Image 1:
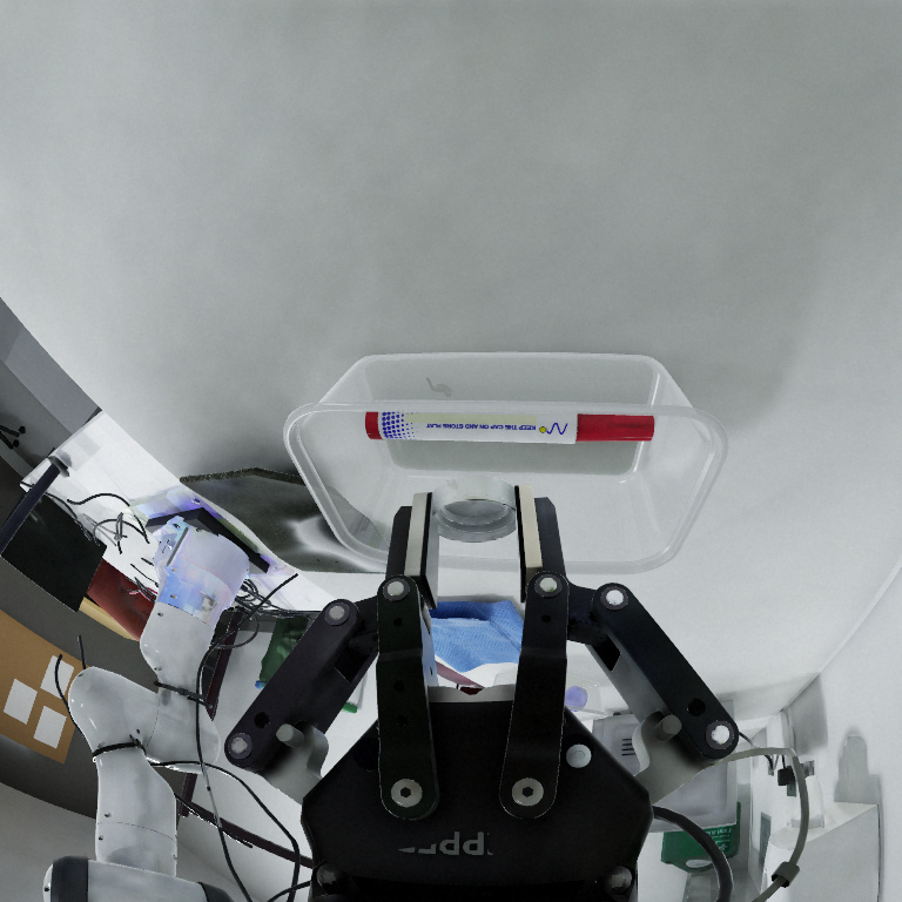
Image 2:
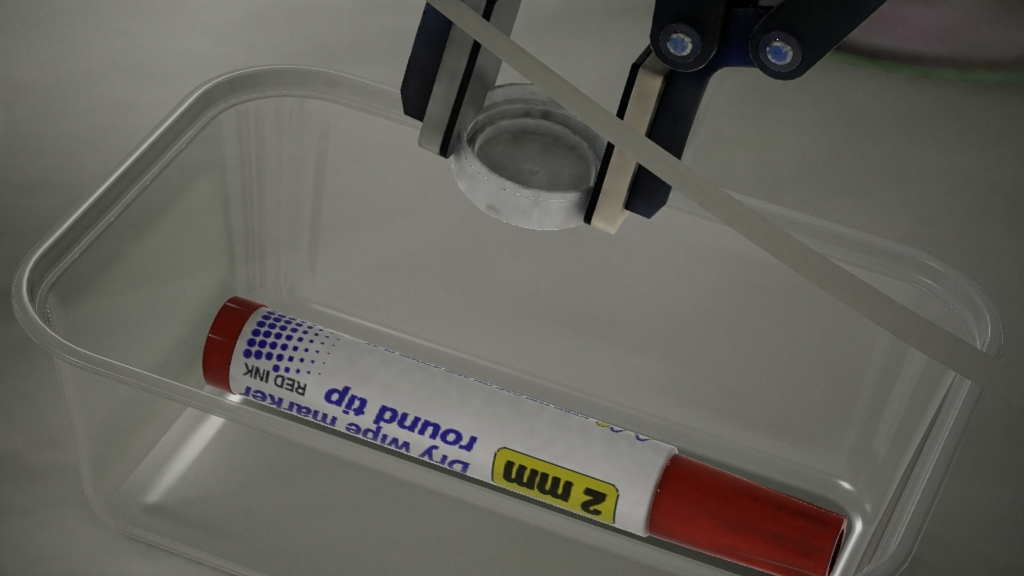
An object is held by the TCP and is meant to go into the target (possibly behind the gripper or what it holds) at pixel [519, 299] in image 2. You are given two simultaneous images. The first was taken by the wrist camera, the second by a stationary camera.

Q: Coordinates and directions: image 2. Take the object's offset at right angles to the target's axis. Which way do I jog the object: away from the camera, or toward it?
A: toward
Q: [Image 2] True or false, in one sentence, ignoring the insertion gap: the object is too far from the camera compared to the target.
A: True, it is too far from the camera.
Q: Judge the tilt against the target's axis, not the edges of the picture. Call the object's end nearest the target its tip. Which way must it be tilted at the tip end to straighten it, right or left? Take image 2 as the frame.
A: right
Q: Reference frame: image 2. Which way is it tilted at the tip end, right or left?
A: left
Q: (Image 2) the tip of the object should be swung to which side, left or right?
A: right
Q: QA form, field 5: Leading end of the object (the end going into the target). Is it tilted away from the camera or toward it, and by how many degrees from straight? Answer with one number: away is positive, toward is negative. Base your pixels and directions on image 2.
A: 7°
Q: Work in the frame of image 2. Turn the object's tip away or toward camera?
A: toward
